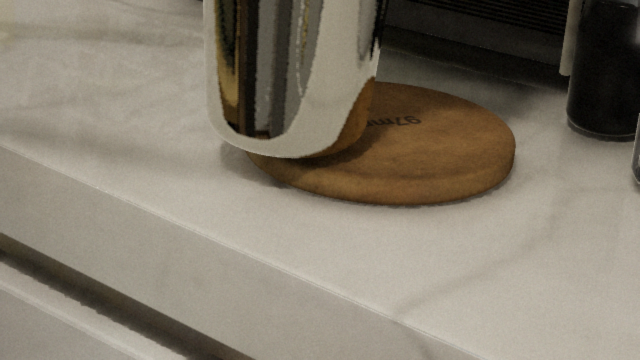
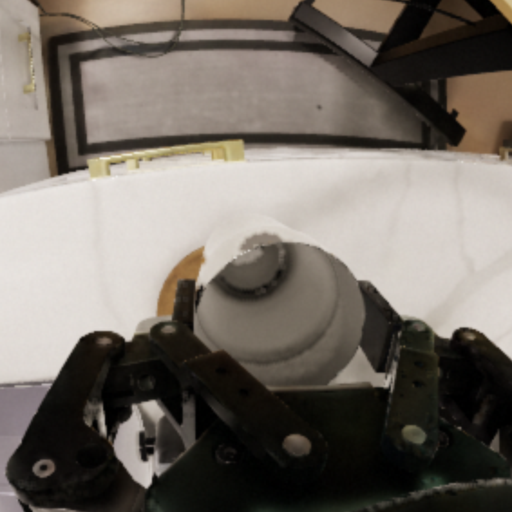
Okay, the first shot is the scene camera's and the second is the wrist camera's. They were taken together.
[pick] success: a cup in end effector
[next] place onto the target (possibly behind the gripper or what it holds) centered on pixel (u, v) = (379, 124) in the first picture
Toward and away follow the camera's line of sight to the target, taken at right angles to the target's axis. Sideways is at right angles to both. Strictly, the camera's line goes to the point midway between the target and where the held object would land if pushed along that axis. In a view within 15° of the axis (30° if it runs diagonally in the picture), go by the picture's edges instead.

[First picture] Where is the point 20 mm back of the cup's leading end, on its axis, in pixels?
(289, 80)
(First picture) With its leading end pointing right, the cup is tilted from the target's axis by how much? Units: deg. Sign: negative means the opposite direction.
-1
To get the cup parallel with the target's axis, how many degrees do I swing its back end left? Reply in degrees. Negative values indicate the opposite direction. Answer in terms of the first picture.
1
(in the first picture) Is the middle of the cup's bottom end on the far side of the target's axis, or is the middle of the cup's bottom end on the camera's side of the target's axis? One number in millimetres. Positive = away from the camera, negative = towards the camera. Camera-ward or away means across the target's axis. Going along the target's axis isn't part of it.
-25.6
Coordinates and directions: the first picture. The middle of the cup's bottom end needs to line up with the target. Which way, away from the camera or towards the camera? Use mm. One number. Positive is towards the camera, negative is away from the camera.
-25.6
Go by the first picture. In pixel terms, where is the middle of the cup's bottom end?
(285, 134)
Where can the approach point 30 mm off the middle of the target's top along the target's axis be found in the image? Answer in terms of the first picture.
(386, 46)
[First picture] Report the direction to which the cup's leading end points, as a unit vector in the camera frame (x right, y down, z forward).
[-0.08, 0.91, 0.40]
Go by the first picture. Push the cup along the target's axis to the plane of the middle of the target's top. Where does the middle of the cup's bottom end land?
(284, 143)
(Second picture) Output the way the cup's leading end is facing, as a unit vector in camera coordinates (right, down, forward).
[-0.02, -0.40, 0.91]
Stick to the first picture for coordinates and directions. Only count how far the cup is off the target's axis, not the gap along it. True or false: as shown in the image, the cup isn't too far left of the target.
False
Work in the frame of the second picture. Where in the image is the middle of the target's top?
(234, 319)
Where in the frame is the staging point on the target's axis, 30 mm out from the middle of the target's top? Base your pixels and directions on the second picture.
(239, 340)
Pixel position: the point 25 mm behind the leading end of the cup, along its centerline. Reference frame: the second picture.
(254, 270)
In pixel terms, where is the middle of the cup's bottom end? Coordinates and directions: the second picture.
(248, 257)
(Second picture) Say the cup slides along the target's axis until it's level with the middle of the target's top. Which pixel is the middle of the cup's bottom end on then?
(248, 256)
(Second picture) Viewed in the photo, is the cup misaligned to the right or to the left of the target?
Right
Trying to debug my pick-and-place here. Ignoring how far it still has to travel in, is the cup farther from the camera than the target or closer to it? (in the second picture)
Closer
